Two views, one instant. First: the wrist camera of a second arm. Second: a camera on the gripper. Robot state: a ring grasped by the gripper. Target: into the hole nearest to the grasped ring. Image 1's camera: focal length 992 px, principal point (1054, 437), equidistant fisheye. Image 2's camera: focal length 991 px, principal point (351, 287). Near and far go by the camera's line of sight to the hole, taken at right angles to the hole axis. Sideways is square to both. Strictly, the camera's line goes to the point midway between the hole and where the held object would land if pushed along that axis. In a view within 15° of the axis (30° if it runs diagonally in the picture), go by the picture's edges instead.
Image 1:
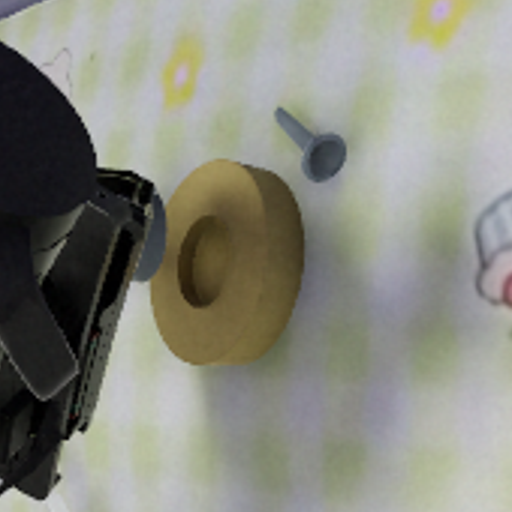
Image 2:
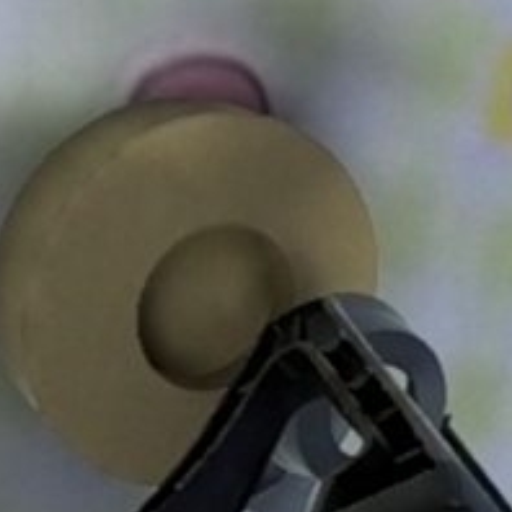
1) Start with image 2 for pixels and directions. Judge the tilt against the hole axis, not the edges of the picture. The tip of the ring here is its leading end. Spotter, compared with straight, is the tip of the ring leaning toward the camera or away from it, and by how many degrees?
Away from the camera, 7°

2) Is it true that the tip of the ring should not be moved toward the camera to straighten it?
No

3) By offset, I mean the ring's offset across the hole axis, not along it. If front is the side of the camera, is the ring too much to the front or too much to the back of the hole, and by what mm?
Too much to the back, 7 mm.

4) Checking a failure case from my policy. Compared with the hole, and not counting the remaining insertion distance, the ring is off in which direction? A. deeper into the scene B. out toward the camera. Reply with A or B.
A

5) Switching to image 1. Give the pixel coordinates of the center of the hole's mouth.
(203, 261)

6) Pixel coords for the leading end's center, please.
(142, 234)

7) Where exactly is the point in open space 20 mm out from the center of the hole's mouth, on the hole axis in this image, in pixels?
(167, 256)

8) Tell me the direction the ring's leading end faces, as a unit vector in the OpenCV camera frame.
[0.06, -0.16, 0.99]

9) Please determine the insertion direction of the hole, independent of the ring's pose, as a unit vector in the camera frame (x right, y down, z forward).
[0.03, -0.04, 1.00]

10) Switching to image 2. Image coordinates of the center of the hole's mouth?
(219, 309)

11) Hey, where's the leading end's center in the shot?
(335, 384)

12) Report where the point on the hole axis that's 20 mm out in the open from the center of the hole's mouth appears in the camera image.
(266, 340)

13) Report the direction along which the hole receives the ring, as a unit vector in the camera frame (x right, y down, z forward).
[-0.56, -0.29, 0.78]

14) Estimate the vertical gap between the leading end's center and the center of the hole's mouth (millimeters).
36 mm

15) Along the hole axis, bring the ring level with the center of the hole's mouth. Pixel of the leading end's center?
(243, 323)

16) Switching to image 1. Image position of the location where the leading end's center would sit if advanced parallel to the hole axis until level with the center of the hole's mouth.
(208, 244)
